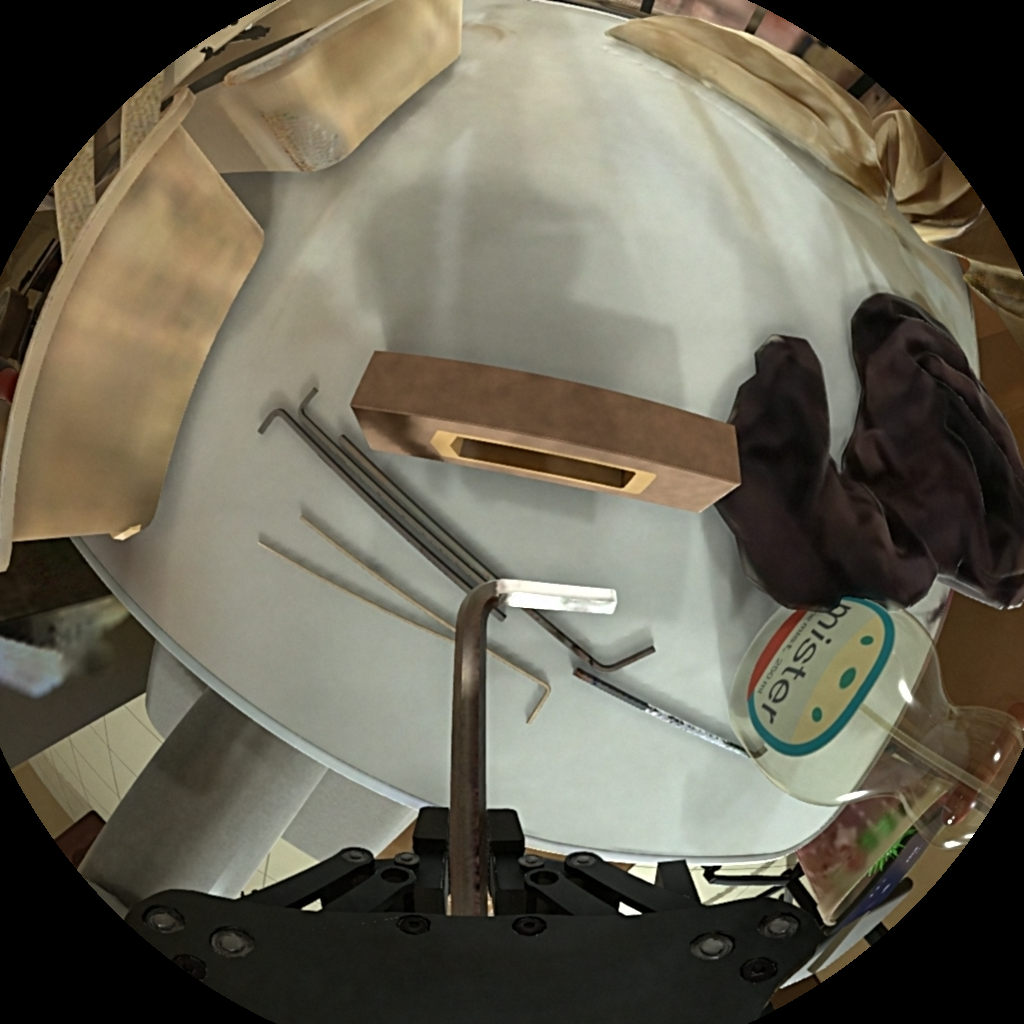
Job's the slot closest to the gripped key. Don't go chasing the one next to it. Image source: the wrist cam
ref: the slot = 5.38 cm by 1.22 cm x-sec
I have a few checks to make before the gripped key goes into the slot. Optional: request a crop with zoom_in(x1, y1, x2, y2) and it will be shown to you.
zoom_in(230, 300, 770, 840)
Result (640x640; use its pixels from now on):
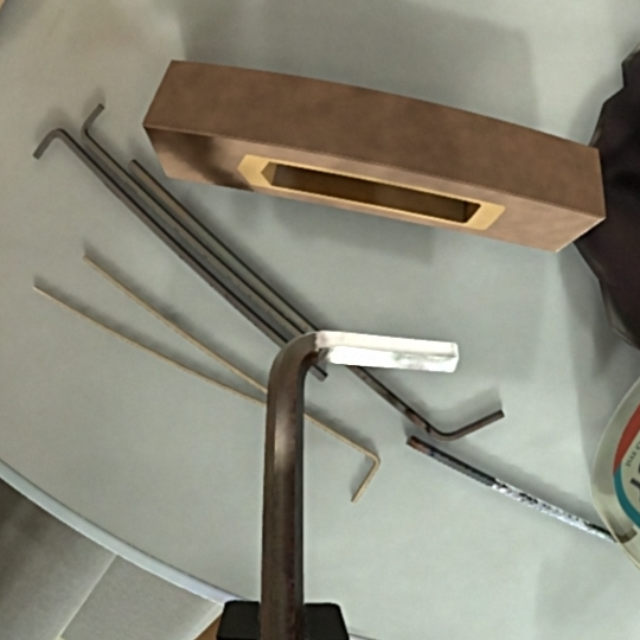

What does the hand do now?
Tilt the gripped key's back end 10.4° left and 18.8° away from the camera, pivoting on its leading end. Roll it 2.3° counterclockwise, as seen from its back end. Move the gripped key 0.0045 m left and 0.0232 m toward the camera. Then slide it straight in.
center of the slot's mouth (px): (369, 192)
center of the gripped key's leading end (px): (365, 333)
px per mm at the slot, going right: 4.1
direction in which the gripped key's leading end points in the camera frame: [-0.02, -0.77, 0.63]
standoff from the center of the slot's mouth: 0.0295 m
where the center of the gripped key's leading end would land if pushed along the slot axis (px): (380, 233)
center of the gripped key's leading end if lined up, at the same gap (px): (350, 311)
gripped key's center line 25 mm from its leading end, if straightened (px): (350, 426)
